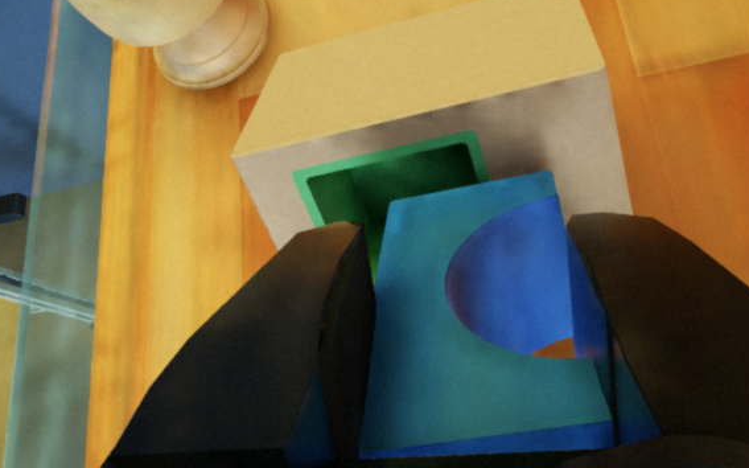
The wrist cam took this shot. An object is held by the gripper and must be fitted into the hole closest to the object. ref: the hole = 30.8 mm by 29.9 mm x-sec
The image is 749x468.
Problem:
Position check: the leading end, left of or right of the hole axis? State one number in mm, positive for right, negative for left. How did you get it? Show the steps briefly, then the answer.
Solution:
Leading end at [485, 252], hole at [407, 224]
Gap along the axis ≈ 4.2 mm
Pushed straight in, it lands at [484, 237]
Its miss has a component of 77.6 px right
Scale that way ≈ 5.26 px/mm
Offset = 77.6 / 5.26 = 14.8 mm
=> 14.8
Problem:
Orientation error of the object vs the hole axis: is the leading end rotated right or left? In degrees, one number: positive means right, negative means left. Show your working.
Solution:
Leading end at [485, 252]
30 mm back along its center line: [491, 357]
If it were straight, that would be at [492, 379]
The difference has a component of 2.0 px left
At about 6.73 px/mm, that's 2.0 / 6.73 = 0.3 mm
Its tail end leans asin(0.3 / 30) = 1° that way, so its leading end points right
=> 1
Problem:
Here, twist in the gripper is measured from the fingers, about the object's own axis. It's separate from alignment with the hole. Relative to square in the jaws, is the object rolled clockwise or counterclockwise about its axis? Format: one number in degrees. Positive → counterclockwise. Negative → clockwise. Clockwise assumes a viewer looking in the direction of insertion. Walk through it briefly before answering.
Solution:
Across its leading end, its midline runs from [407, 266] to [566, 237]
Square in the fingers, that would run from [406, 258] to [567, 246]
So it's rolled about 7° counterclockwise
=> 7
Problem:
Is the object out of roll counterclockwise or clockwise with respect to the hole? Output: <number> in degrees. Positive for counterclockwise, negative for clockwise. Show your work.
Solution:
Across its leading end, its midline runs from [407, 266] to [566, 237]
Matched to the hole, that would run from [408, 268] to [565, 235]
So it's rolled about 2° clockwise
=> -2
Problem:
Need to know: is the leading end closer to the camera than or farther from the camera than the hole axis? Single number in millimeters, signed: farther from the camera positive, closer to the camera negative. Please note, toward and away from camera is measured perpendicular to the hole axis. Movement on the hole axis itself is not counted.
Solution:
2.7
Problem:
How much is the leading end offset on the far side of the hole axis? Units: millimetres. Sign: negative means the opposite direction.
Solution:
2.7
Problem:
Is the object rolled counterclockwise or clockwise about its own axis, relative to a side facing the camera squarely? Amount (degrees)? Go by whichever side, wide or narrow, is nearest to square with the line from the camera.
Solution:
Counterclockwise, 9°
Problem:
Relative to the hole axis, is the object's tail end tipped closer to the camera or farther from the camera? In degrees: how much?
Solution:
Closer, 8°
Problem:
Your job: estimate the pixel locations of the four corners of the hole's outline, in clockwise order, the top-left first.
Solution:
[304, 178], [466, 141], [504, 268], [356, 295]
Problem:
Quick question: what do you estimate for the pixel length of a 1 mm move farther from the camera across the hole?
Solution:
4.2
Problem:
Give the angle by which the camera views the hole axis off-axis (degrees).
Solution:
38°
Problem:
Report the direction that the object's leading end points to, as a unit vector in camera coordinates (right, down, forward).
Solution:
[0.09, -0.40, 0.91]
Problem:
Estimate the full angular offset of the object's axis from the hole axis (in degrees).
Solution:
8°
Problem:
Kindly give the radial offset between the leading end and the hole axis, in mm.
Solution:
15.0 mm
